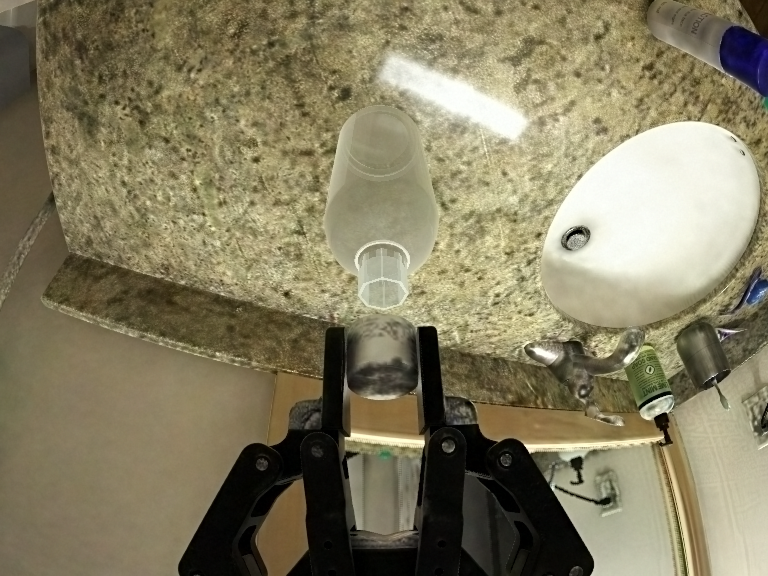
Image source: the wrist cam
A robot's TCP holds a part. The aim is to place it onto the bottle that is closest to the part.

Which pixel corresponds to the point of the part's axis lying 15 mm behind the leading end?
[382, 368]

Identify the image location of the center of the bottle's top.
[383, 294]

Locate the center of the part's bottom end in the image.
[381, 337]

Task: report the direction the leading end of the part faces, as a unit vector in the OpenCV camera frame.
[-0.02, -0.70, 0.72]

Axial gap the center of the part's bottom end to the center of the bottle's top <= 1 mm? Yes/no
No

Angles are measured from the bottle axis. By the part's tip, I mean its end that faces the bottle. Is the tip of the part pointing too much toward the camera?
No

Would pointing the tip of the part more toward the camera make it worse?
No

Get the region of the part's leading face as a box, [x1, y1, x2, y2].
[346, 313, 416, 357]

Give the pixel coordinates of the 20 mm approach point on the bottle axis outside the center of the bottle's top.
[383, 330]

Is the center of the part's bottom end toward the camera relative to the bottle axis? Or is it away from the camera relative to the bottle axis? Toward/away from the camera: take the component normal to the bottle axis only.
Toward

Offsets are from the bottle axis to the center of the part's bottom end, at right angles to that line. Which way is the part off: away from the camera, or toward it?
toward

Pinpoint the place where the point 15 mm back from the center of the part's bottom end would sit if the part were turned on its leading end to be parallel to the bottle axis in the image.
[382, 369]
